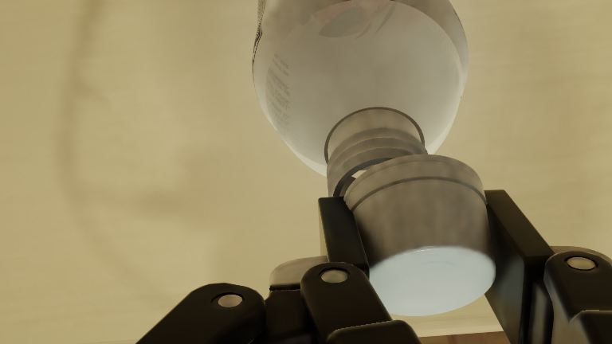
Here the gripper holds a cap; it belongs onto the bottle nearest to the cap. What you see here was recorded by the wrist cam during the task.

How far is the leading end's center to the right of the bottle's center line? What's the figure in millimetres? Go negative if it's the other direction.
+6.6
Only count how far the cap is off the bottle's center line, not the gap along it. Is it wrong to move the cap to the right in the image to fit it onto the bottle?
Yes
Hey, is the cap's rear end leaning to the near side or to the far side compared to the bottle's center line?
far side
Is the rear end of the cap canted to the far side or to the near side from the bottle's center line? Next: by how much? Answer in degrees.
far side, 13°
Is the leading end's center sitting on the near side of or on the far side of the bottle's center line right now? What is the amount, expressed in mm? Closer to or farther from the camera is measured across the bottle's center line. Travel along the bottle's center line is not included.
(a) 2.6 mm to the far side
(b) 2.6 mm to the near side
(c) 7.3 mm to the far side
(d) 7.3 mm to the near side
b
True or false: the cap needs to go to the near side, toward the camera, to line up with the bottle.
False
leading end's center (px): (412, 198)
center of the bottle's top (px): (383, 199)
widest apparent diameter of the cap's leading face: 141 px
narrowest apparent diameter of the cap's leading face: 83 px
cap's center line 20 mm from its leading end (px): (425, 272)
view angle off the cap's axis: 54°
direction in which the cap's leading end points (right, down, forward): [-0.05, -0.77, 0.63]
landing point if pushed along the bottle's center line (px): (408, 185)
